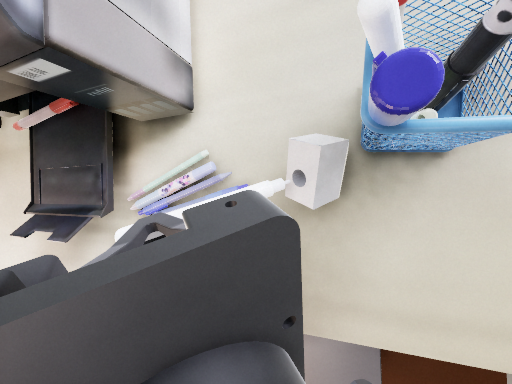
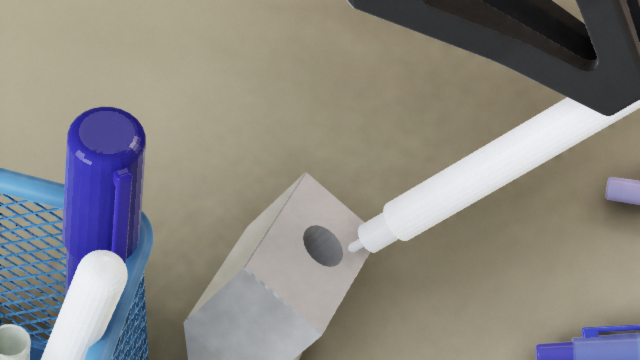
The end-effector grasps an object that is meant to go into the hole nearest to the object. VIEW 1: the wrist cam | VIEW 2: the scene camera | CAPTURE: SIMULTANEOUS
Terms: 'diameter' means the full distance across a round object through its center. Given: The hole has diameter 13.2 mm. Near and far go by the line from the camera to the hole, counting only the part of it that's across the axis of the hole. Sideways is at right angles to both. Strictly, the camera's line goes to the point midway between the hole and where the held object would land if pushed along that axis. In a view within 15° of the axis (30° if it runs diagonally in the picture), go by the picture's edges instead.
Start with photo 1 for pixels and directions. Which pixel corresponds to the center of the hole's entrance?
[298, 178]

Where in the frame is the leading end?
[290, 180]

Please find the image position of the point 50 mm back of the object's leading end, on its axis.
[228, 202]

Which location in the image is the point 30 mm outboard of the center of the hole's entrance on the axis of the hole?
[267, 188]

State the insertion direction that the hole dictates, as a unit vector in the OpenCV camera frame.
[0.78, -0.26, 0.57]

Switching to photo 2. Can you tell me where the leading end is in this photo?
[349, 249]

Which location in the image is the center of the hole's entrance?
[323, 246]

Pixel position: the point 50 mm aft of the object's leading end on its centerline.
[487, 169]

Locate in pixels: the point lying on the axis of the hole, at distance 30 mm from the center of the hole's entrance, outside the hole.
[384, 190]

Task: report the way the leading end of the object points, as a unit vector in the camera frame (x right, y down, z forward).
[-0.74, 0.45, 0.51]

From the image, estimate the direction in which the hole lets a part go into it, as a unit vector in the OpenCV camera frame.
[-0.55, 0.52, 0.65]

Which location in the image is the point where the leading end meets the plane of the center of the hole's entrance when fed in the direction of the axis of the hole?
[345, 253]

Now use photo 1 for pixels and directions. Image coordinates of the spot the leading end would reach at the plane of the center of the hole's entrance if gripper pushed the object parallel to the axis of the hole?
[292, 180]

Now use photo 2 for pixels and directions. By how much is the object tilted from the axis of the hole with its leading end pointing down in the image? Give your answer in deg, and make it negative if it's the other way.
-10

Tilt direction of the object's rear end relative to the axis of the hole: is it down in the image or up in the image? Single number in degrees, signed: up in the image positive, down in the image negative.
-10

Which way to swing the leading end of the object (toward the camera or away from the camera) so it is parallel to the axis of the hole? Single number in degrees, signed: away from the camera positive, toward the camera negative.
10

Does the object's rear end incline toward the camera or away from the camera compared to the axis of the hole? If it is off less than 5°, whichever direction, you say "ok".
Away

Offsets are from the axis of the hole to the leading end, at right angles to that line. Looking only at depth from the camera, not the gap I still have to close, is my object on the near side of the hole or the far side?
It's on the far side.

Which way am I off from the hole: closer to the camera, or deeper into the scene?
Deeper into the scene.

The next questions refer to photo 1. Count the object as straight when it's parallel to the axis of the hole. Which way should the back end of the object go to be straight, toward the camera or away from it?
Toward the camera, by 14°.

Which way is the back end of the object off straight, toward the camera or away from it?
Away from the camera, by 14°.
